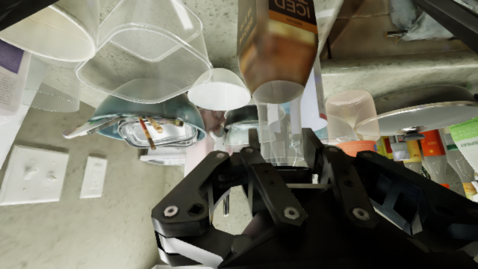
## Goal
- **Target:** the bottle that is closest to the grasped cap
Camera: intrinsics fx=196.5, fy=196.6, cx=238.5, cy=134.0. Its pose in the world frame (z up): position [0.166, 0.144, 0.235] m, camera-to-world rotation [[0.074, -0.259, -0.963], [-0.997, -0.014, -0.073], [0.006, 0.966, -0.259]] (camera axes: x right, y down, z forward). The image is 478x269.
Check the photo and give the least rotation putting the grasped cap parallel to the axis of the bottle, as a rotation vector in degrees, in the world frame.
[-1, 10, 0]
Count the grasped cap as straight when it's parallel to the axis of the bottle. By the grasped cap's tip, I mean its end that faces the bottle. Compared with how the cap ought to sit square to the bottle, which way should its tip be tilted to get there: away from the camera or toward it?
Away from the camera
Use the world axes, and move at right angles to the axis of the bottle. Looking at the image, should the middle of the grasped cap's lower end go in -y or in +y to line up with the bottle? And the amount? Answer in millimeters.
-y, 3 mm
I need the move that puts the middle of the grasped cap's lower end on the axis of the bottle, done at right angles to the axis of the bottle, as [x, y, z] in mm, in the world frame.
[-12.5, -3.3, 0.0]
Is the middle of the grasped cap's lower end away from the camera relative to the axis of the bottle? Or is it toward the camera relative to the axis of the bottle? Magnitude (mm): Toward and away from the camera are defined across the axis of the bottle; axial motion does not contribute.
Unclear from this view: somewhere between 33 mm toward and 6 mm toward. I'd look again from closer, or from another side.
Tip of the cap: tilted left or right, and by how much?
Right by 2°
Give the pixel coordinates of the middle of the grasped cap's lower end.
(283, 167)
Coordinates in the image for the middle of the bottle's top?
(282, 160)
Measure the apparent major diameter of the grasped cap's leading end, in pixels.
55 px
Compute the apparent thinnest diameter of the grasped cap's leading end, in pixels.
5 px
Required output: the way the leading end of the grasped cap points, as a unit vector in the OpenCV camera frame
[-0.01, -1.00, 0.08]
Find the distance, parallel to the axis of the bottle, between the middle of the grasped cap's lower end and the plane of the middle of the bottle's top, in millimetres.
7 mm
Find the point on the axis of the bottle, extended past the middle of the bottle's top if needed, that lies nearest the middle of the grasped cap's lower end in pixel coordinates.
(282, 168)
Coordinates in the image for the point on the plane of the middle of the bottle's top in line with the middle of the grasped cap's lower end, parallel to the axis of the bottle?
(282, 157)
